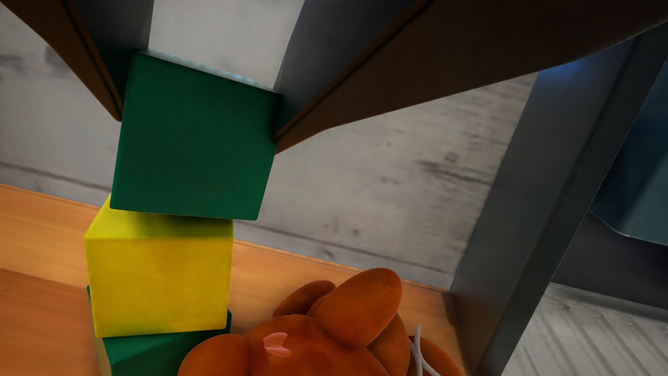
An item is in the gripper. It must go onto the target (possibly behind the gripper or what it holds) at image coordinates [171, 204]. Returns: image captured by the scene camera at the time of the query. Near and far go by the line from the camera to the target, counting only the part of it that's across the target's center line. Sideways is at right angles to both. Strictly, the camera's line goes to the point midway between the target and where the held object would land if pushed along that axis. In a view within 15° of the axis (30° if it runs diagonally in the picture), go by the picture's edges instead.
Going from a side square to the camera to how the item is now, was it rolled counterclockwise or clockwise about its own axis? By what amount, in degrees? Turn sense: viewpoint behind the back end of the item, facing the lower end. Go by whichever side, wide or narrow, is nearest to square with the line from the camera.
counterclockwise, 10 degrees
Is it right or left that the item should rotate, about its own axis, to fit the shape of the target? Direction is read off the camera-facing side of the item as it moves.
left
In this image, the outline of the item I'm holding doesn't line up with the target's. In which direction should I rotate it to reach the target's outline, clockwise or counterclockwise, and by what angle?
Clockwise, 11°.
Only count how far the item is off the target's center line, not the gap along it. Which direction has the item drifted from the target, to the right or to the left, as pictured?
It has drifted to the right.
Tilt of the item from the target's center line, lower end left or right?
left
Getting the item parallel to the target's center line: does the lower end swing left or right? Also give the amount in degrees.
right, 9 degrees
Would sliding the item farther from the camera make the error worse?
No
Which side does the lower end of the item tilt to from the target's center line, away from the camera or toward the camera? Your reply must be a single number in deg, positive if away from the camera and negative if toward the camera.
-5
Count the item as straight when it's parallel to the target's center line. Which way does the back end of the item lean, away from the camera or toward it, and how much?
Away from the camera, 5 degrees.
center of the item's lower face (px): (183, 189)
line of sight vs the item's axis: 69 degrees
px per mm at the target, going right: 4.4
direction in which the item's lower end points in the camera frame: [-0.30, 0.92, 0.26]
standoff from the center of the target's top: 5.3 mm
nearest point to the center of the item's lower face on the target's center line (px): (171, 185)
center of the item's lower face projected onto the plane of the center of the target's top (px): (183, 208)
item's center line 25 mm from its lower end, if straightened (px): (185, 84)
